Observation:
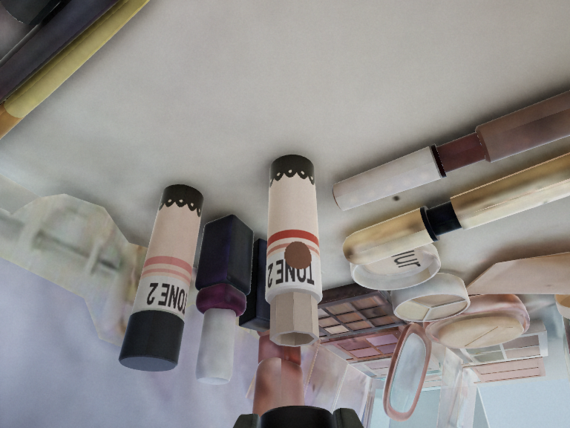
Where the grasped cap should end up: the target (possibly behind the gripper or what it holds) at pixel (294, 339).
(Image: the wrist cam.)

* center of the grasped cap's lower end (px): [296, 415]
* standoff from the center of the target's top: 21.6 mm
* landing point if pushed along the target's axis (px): [295, 335]

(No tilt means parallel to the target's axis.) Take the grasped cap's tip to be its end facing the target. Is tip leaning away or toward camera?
away

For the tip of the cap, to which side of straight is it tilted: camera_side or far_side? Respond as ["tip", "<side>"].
["tip", "far_side"]

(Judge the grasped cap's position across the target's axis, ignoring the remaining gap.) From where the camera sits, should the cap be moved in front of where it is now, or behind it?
behind

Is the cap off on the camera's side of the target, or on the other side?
the camera's side
